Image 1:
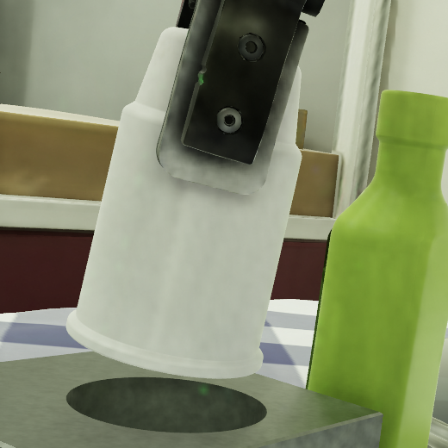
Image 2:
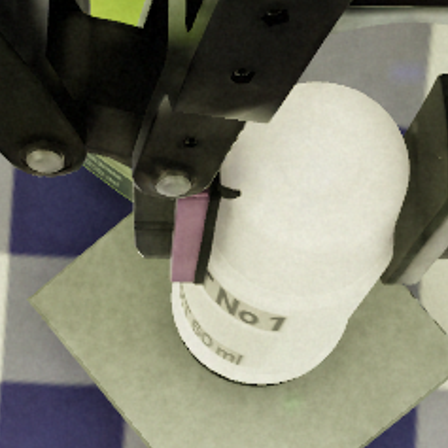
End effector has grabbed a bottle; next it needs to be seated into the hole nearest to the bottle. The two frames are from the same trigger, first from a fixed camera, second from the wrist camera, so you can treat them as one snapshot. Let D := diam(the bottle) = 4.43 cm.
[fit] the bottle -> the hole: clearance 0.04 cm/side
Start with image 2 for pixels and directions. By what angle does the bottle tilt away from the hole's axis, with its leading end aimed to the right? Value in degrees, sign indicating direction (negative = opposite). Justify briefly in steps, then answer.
Leading end at (259, 298)
50 mm back along its center line: (298, 211)
If it were straight, that would be at (283, 239)
The difference has a component of 15.0 px to the right
At about 5.33 px/mm, that's 15.0 / 5.33 = 2.8 mm
Its back end leans asin(2.8 / 50) = 3° that way, so its leading end points to the left
Answer: -3
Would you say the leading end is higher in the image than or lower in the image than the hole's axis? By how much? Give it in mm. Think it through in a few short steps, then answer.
Leading end at (259, 298), hole at (258, 302)
Gap along the axis ≈ 13.4 mm
Pushed straight in, it lands at (255, 309)
Its miss has a component of 6.9 px toward the bottom of the picture
Scale that way ≈ 3.7 px/mm
Offset = 6.9 / 3.7 = 1.9 mm
Answer: 1.9 mm lower
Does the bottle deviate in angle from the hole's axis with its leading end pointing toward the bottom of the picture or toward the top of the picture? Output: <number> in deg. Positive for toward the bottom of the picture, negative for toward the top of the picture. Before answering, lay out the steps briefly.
Leading end at (259, 298)
50 mm back along its center line: (298, 211)
If it were straight, that would be at (283, 239)
The difference has a component of 28.8 px toward the top of the picture
At about 5.19 px/mm, that's 28.8 / 5.19 = 5.5 mm
Its back end leans asin(5.5 / 50) = 6° that way, so its leading end points toward the bottom of the picture
Answer: 6
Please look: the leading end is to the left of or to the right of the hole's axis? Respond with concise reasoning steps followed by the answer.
Leading end at (259, 298), hole at (258, 302)
Gap along the axis ≈ 13.4 mm
Pushed straight in, it lands at (255, 309)
Its miss has a component of 3.2 px to the left
Scale that way ≈ 3.77 px/mm
Offset = 3.2 / 3.77 = 0.8 mm
Answer: Left
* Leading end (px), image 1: (166, 345)
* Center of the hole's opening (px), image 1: (169, 402)
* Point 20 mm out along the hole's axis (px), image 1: (177, 318)
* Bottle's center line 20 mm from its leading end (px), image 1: (185, 262)
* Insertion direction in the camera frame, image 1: [-0.14, 0.97, 0.18]
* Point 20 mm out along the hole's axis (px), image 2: (265, 284)
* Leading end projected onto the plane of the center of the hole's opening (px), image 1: (160, 401)
